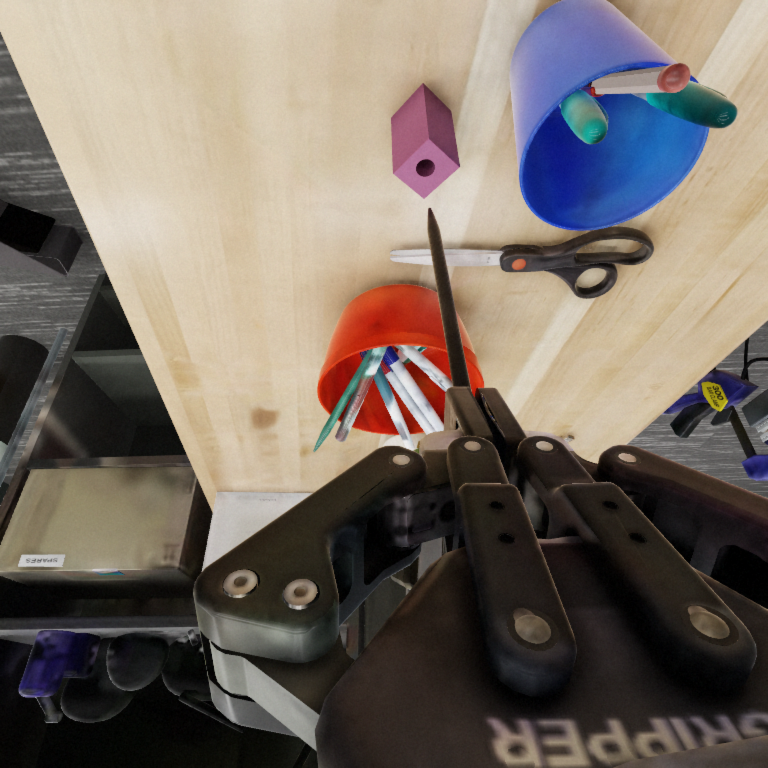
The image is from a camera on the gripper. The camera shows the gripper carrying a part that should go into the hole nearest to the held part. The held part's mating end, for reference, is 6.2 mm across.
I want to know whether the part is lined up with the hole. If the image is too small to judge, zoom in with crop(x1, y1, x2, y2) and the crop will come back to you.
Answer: crop(380, 130, 520, 270)
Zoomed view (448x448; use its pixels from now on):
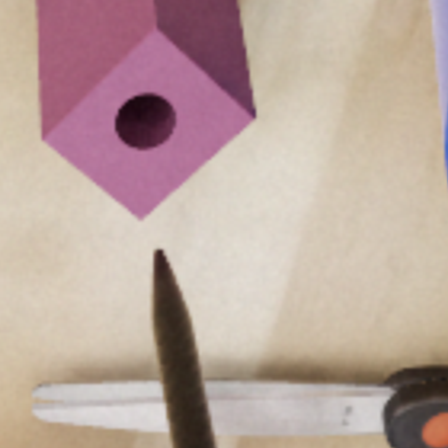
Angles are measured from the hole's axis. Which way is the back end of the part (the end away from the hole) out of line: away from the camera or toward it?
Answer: Toward it
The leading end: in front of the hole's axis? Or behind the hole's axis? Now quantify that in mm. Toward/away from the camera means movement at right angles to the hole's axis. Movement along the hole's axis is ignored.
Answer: Behind, 3 mm
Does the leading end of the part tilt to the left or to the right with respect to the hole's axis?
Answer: Left
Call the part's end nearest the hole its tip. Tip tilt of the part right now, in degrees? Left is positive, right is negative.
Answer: +2°
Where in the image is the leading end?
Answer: (158, 252)
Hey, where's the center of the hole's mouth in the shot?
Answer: (145, 122)
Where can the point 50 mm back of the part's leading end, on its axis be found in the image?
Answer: (192, 438)
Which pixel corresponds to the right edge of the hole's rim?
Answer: (176, 117)
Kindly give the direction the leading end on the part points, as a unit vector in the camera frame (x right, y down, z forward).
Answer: [-0.03, -0.75, 0.66]
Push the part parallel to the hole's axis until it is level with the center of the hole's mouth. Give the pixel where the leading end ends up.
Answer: (148, 137)
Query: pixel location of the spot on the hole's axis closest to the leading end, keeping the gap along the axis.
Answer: (156, 237)
